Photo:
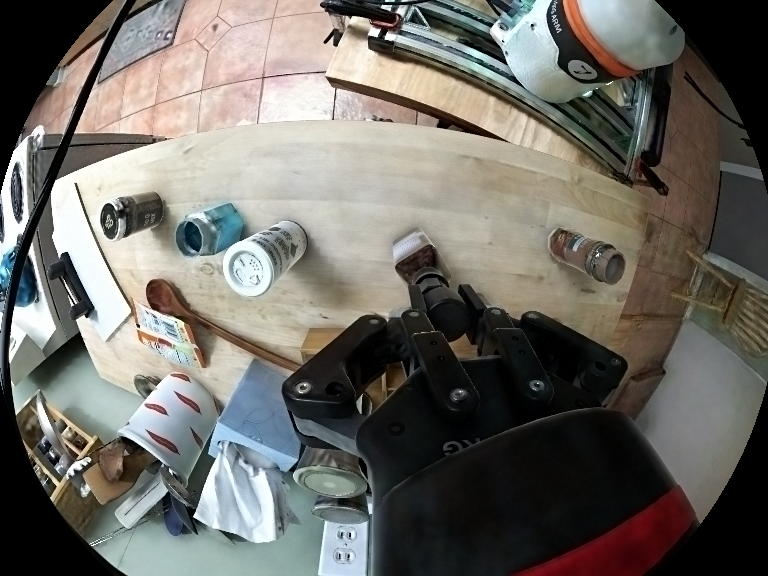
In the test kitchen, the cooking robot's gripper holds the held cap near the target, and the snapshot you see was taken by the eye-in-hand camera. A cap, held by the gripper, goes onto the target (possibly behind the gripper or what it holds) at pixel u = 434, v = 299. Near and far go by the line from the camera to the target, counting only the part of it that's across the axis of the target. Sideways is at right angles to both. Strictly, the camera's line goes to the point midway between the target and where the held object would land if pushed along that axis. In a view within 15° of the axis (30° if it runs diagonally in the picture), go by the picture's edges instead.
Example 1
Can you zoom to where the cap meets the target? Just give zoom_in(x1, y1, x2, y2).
zoom_in(380, 230, 480, 330)
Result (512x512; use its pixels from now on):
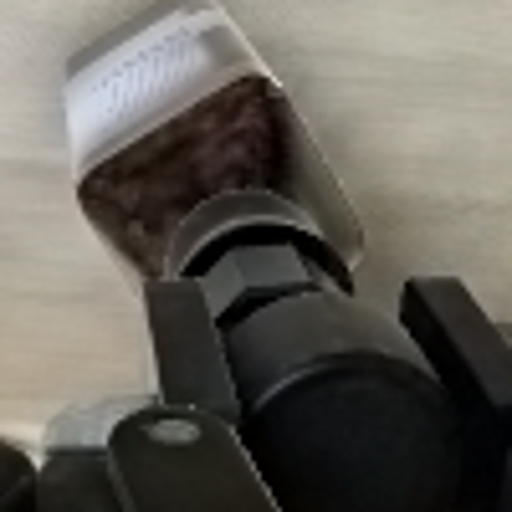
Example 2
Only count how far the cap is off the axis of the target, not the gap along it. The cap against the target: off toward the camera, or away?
toward the camera
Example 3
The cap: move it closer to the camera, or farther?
Farther
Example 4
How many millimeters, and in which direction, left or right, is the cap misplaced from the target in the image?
1.8 mm, right
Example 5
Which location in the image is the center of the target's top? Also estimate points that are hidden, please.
(280, 357)
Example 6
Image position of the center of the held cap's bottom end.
(313, 398)
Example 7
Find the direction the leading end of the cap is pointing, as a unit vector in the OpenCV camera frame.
[0.00, -0.37, 0.93]
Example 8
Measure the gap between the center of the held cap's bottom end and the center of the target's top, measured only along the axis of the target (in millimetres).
19.7
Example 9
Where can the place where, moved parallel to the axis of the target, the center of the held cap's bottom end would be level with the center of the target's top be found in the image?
(284, 330)
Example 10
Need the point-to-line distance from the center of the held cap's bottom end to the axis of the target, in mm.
3.9
